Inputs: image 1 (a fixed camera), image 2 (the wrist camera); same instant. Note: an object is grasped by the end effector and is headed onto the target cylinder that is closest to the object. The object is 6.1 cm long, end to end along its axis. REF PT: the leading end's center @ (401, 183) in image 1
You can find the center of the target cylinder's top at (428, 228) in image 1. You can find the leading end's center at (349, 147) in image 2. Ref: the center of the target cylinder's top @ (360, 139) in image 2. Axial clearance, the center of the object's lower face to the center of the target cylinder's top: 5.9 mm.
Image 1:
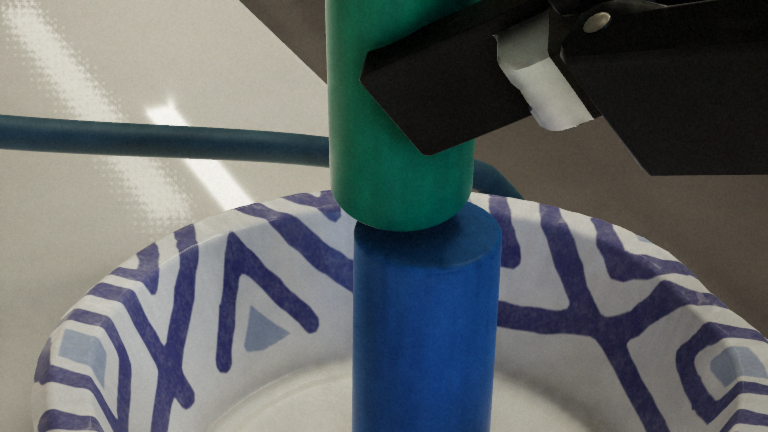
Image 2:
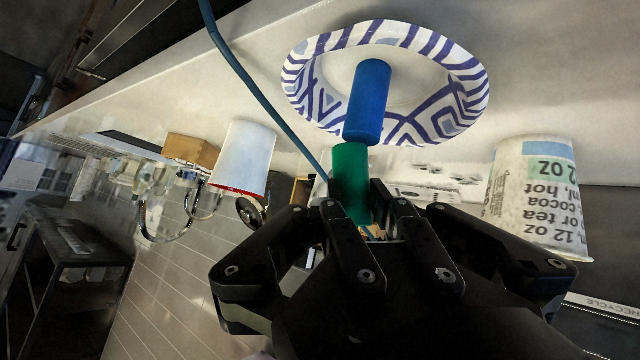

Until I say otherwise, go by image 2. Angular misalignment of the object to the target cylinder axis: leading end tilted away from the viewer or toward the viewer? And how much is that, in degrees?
0°
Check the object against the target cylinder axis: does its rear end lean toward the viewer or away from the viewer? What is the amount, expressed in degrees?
0°
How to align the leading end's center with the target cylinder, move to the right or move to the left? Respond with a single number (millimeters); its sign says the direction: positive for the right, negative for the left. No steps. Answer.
+7
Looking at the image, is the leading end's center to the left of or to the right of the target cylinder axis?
Left
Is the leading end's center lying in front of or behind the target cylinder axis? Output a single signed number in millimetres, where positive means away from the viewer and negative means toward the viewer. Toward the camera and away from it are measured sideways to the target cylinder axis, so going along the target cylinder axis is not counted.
+6
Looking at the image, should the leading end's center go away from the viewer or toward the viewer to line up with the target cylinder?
Toward
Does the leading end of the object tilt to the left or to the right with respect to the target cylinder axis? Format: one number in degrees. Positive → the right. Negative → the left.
-14
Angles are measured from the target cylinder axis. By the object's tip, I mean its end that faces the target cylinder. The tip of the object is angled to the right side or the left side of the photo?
It is angled to the left side.
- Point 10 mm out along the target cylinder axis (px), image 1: (429, 184)
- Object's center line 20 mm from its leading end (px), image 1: (402, 107)
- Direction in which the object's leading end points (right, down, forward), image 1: [0.00, 0.72, 0.70]
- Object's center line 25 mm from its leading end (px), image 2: (350, 178)
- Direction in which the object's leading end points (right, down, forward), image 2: [-0.02, -0.98, 0.21]
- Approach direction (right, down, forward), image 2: [0.22, -0.96, 0.18]
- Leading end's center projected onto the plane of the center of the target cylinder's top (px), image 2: (350, 140)
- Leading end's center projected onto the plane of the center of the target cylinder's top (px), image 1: (400, 209)
